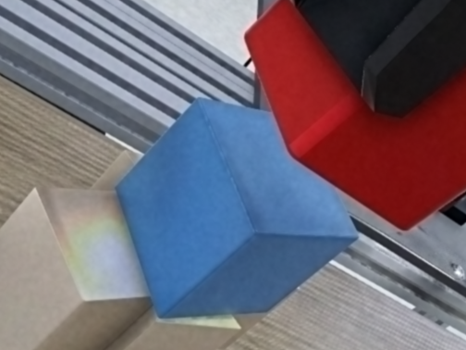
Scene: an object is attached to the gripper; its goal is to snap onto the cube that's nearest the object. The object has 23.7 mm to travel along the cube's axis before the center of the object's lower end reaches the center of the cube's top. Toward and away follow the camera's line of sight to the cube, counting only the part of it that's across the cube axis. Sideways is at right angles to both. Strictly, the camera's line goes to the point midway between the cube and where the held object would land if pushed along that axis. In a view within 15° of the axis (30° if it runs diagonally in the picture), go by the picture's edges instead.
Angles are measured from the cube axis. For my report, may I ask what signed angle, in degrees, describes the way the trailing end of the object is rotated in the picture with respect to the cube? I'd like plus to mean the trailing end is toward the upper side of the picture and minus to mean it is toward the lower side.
-3°
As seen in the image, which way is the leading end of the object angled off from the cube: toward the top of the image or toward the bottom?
top
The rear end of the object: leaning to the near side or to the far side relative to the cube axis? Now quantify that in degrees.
Near side, 2°
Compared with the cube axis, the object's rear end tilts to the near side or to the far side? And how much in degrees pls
Near side, 2°
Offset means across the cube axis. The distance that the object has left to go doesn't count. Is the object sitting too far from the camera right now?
No
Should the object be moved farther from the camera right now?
Yes
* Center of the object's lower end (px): (346,113)
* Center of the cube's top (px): (281,167)
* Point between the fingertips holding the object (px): (428,84)
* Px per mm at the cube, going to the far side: 2.7
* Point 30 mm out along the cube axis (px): (389,67)
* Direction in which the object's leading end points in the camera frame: [-0.66, 0.57, 0.48]
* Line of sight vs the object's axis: 64°
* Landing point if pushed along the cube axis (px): (257,196)
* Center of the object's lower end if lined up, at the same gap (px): (365,90)
